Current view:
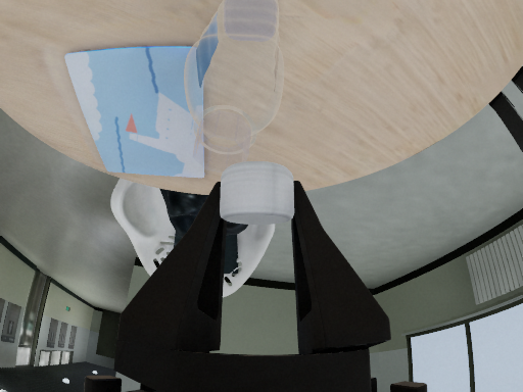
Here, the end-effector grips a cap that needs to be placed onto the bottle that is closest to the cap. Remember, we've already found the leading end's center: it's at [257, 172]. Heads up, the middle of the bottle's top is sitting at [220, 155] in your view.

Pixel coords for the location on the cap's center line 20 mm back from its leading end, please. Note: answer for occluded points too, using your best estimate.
[256, 216]
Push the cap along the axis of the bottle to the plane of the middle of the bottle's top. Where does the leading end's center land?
[258, 160]
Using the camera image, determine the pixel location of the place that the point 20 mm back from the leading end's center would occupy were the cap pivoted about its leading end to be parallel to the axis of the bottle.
[255, 210]
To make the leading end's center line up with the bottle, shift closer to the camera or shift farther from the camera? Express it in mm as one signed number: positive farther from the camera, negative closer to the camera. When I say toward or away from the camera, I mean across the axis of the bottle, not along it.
-0.6
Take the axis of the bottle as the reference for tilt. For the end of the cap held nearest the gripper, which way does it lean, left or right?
right
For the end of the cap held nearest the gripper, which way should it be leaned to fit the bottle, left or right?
left
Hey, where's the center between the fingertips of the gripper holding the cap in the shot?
[258, 188]
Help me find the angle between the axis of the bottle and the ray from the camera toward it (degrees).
48.4 degrees
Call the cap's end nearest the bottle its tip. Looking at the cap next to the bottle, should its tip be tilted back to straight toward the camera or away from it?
Its tip should be tilted back away from the camera.
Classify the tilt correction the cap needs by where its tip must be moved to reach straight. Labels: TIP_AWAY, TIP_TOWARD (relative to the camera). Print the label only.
TIP_AWAY
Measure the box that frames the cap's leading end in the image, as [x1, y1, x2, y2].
[222, 159, 292, 182]
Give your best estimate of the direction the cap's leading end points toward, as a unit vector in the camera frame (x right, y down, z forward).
[0.01, -0.97, 0.24]
